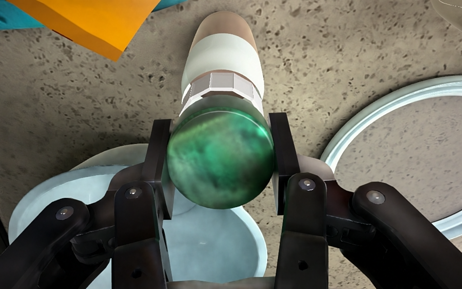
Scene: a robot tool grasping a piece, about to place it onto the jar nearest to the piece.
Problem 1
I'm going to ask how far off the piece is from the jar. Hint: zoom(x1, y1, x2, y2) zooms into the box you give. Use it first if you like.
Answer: zoom(110, 80, 280, 250)
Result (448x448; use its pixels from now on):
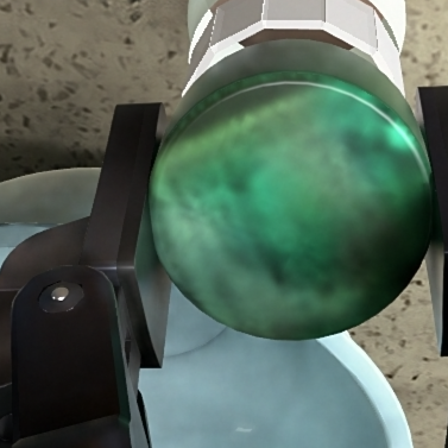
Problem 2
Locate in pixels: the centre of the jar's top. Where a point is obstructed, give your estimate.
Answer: (294, 119)
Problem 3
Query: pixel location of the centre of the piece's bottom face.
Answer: (293, 169)
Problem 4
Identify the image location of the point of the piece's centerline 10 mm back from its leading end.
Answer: (292, 194)
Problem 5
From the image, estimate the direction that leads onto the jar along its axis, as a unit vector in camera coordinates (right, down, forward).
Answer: [0.00, -0.59, 0.81]
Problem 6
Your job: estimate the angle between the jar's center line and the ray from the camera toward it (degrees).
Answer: 33
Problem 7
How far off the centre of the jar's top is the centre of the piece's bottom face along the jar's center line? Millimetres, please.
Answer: 7.1 mm
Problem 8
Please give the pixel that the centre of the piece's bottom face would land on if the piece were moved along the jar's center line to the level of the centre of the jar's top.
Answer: (294, 143)
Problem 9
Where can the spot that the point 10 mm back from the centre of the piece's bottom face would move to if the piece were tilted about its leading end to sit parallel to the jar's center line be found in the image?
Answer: (292, 208)
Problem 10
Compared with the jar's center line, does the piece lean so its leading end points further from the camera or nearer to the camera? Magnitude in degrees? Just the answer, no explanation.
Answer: 14° further
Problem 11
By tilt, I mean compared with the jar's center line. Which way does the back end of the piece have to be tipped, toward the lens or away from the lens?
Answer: Away from the lens
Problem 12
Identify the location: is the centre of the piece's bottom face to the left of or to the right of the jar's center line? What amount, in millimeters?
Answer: 0.3 mm right
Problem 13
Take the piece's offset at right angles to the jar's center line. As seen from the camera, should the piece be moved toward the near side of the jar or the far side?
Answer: near
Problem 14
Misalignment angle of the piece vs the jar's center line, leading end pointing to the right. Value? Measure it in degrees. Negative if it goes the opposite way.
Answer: 0
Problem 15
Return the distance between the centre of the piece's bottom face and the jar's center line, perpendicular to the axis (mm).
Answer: 4.7
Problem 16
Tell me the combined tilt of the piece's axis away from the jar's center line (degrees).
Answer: 14
